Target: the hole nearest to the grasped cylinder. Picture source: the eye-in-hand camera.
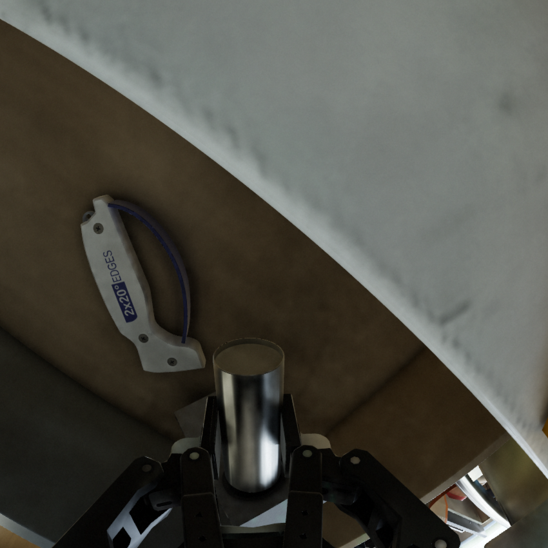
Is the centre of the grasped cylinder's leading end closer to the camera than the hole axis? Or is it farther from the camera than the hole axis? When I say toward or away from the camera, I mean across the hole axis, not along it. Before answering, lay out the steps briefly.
Leading end at (252, 471), hole at (254, 473)
Gap along the axis ≈ 5.0 mm
Pushed straight in, it lands at (254, 476)
Its miss has a component of 2.7 px closer to the camera
Scale that way ≈ 1.3 px/mm
Offset = 2.7 / 1.3 = 2.1 mm
=> Closer
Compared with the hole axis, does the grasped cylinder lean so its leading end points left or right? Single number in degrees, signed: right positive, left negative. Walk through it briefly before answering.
Leading end at (252, 471)
50 mm back along its center line: (250, 404)
If it were straight, that would be at (224, 408)
The difference has a component of 24.8 px right
At about 2.1 px/mm, that's 24.8 / 2.1 = 11.8 mm
Its tail end leans asin(11.8 / 50) = 14° that way, so its leading end points left
=> -14
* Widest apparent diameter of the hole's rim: 59 px
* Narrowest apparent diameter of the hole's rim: 44 px
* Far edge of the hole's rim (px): (245, 454)
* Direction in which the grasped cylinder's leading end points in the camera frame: [0.02, 0.91, 0.42]
